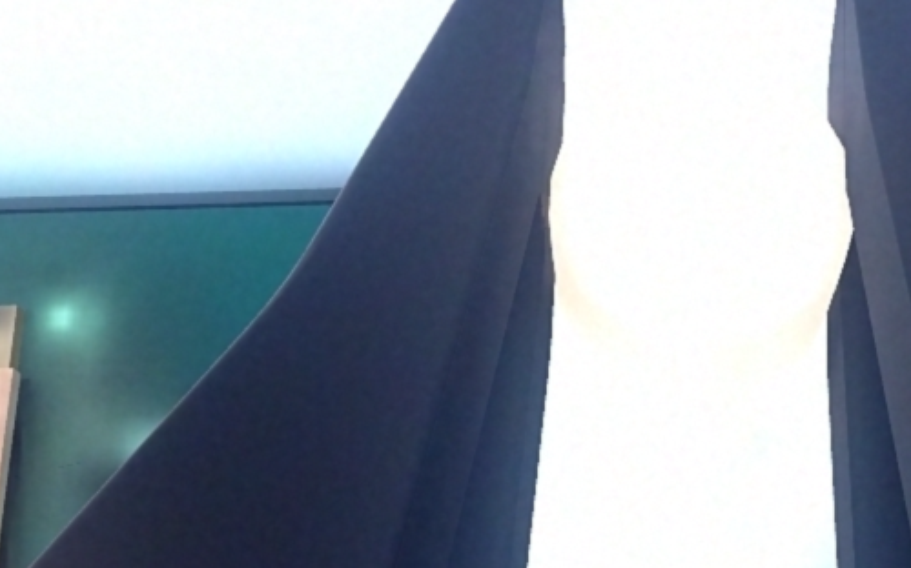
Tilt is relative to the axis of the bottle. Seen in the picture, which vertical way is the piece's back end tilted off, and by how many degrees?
Down, 3°

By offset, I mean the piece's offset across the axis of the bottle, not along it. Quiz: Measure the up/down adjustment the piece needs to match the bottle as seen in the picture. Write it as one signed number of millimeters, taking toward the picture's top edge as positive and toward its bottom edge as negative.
+3.6 mm
